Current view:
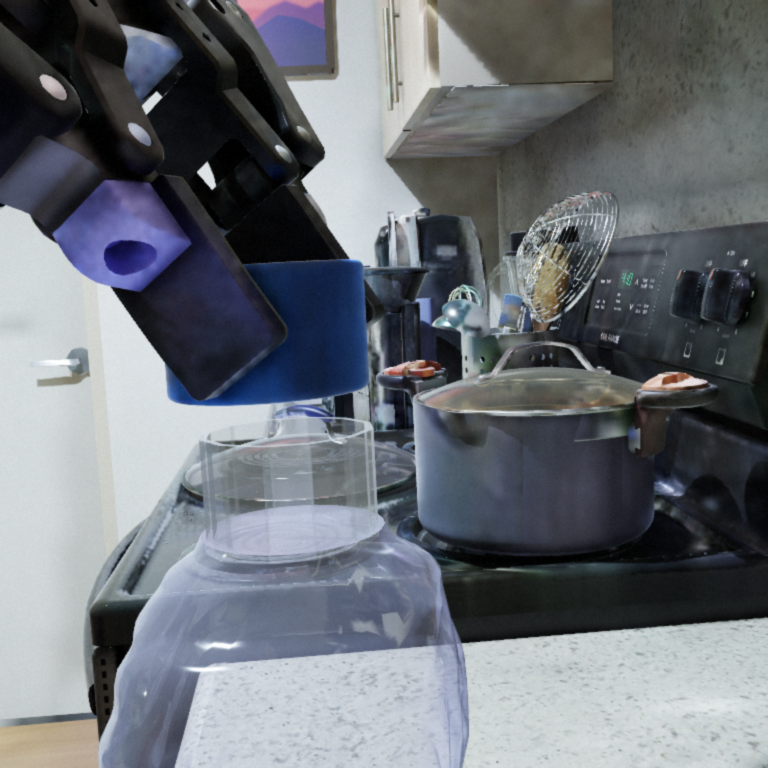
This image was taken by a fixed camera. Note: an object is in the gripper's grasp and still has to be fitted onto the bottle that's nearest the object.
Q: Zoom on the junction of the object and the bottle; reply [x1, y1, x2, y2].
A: [60, 200, 450, 590]
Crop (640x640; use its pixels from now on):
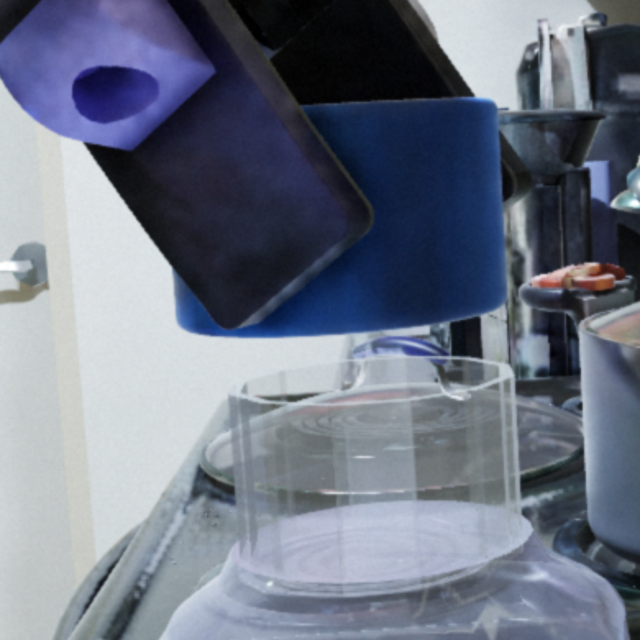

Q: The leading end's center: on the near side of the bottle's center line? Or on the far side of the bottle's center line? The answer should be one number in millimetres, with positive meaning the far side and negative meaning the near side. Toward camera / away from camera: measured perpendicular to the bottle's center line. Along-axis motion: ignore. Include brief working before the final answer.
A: Leading end at [344, 317], bottle at [372, 378]
Gap along the axis ≈ 7.6 mm
Pushed straight on, it lands at [348, 376]
Its miss has a component of 3.8 px to the far side
Scale that way ≈ 1.24 px/mm
Offset = 3.8 / 1.24 = 3.1 mm
Answer: 3.1

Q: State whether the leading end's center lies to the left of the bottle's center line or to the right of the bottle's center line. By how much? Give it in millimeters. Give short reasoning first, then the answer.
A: Leading end at [344, 317], bottle at [372, 378]
Gap along the axis ≈ 7.6 mm
Pushed straight on, it lands at [348, 376]
Its miss has a component of 23.9 px left
Scale that way ≈ 7.92 px/mm
Offset = 23.9 / 7.92 = 3.0 mm
Answer: Left, 3.0 mm

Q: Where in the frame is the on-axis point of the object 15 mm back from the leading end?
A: [336, 199]

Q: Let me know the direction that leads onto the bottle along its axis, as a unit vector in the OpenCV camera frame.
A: [0.05, 0.99, 0.12]

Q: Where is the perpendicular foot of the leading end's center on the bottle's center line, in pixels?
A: [368, 318]

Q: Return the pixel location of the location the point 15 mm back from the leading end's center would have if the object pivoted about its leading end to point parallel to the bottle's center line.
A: [336, 199]

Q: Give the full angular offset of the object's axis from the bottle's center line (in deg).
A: 1°
